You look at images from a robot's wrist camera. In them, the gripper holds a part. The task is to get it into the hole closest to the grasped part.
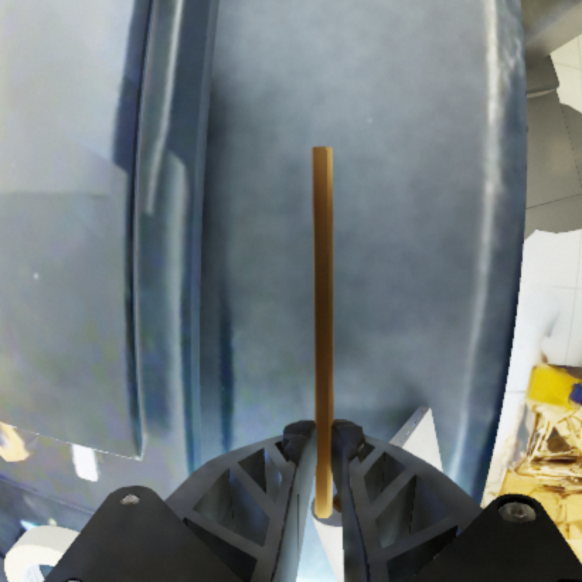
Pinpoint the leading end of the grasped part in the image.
(323, 513)
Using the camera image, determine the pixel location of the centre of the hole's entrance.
(349, 499)
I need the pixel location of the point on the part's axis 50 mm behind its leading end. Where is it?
(323, 352)
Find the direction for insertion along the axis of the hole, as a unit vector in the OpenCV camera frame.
[0.28, 0.95, 0.17]
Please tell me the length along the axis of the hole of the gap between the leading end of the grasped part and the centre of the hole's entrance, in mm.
3 mm
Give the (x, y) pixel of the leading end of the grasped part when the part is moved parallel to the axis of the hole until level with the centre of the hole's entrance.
(326, 520)
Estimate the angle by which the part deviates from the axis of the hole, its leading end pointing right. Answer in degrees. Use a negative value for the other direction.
-15
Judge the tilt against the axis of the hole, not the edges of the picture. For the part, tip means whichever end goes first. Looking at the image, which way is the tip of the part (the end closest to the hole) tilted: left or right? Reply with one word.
left
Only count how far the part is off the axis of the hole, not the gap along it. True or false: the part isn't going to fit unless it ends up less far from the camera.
False
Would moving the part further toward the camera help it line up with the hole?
No
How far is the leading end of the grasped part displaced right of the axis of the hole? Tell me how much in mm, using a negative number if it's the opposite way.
-9
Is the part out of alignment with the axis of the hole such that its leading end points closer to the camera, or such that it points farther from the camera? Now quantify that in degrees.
Farther, 3°
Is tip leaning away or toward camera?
away
